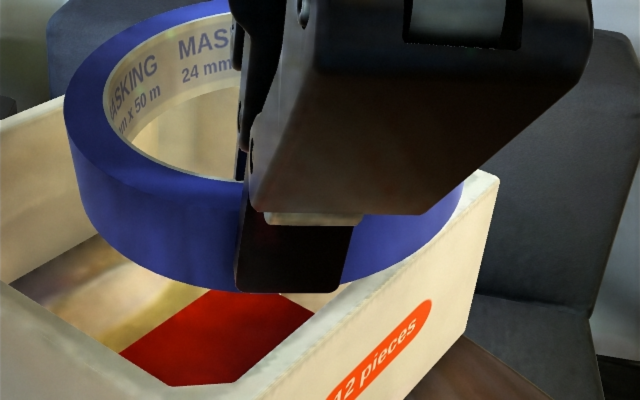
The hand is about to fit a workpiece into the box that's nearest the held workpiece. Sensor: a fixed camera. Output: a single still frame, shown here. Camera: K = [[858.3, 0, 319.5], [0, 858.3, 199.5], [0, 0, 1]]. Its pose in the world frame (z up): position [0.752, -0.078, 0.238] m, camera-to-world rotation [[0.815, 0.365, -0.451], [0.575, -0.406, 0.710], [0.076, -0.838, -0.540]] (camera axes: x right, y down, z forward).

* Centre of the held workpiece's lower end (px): [273, 160]
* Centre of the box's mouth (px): [184, 184]
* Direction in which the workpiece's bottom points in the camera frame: [-0.01, 0.78, 0.62]
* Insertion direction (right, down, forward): [-0.08, 0.84, 0.54]
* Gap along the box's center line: 16.0 mm
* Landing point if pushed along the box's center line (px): [271, 211]
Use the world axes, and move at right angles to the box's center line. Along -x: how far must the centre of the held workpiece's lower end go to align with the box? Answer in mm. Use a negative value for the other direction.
26.2
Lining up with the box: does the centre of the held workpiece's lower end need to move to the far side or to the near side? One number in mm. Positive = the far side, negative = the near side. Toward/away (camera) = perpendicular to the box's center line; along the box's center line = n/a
12.9
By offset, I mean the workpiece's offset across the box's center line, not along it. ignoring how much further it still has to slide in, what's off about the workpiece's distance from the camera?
it's too close
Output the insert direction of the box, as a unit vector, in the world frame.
[0.00, 0.00, -1.00]
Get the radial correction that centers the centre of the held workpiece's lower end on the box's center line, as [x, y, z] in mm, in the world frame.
[-26.2, -5.1, 0.0]
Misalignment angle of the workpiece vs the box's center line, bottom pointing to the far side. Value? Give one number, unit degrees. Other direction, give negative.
5.4
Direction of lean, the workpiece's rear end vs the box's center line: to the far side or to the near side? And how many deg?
Near side, 5.4°
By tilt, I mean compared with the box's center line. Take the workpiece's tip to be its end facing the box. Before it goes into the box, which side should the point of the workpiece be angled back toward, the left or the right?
It should be angled back toward the left.
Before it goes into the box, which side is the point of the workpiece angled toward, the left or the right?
It's angled toward the right.
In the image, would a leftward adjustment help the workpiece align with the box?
Yes
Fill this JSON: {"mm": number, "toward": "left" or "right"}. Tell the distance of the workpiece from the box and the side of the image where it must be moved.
{"mm": 23.4, "toward": "left"}
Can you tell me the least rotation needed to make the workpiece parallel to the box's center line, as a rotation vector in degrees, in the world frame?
[-7, 0, 0]
